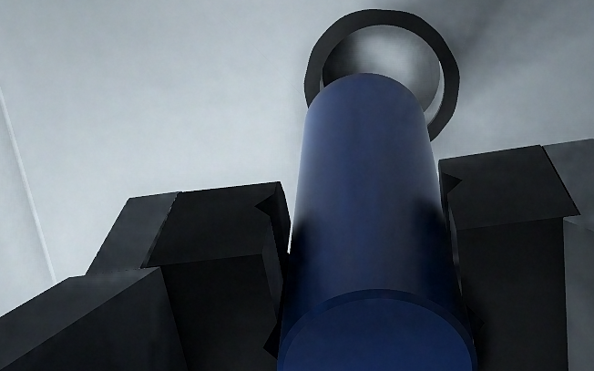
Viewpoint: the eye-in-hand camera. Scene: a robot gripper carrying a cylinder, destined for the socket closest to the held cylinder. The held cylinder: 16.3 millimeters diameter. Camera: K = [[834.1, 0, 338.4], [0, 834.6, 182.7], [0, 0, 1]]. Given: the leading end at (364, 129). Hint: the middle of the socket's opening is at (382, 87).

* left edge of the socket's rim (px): (319, 86)
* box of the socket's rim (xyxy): [320, 25, 444, 146]
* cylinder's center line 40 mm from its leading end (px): (373, 304)
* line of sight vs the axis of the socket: 14 degrees
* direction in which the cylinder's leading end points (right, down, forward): [0.01, -0.46, 0.89]
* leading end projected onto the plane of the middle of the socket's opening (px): (364, 110)
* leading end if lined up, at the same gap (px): (383, 104)
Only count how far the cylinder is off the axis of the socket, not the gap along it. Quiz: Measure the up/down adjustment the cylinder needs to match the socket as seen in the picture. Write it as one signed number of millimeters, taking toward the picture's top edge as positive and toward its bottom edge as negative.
+3.5 mm
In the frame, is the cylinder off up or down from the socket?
down
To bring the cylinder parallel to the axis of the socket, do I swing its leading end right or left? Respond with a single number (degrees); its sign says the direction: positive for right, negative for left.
1
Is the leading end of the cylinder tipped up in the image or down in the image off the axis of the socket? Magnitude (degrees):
up, 7 degrees
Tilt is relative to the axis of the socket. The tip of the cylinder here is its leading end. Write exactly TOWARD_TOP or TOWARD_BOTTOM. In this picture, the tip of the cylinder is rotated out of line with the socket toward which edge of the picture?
TOWARD_TOP
